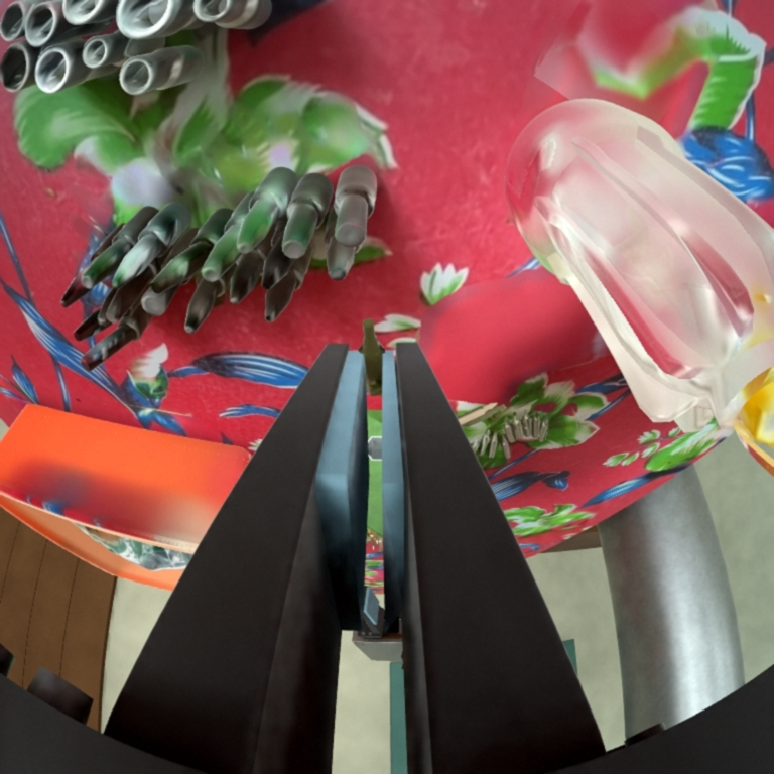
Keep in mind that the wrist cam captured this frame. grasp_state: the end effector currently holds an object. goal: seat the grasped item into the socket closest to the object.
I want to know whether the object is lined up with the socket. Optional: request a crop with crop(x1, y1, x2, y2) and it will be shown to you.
crop(290, 300, 510, 520)
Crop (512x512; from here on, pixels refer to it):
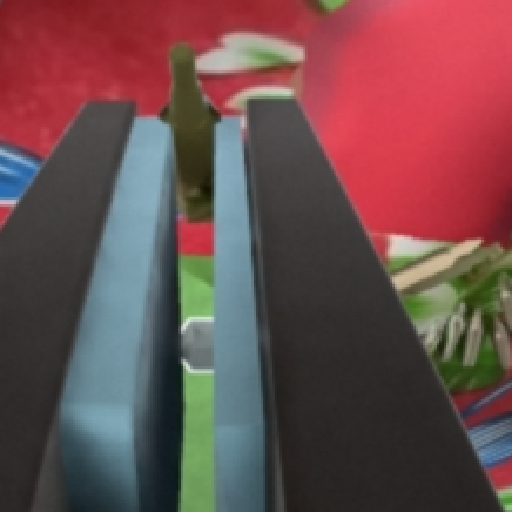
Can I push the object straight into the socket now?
Not yet. Move the object 1.8 mm left and 3.4 mm to the far side. Then slide it straight in.
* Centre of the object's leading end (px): (201, 206)
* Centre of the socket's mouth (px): (208, 344)
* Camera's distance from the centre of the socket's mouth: 13.5 cm
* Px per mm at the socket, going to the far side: 6.2
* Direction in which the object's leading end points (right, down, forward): [0.03, 0.42, 0.90]
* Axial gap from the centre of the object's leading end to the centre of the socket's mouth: 56.1 mm
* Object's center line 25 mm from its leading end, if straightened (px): (179, 48)
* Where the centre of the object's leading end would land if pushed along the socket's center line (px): (224, 364)
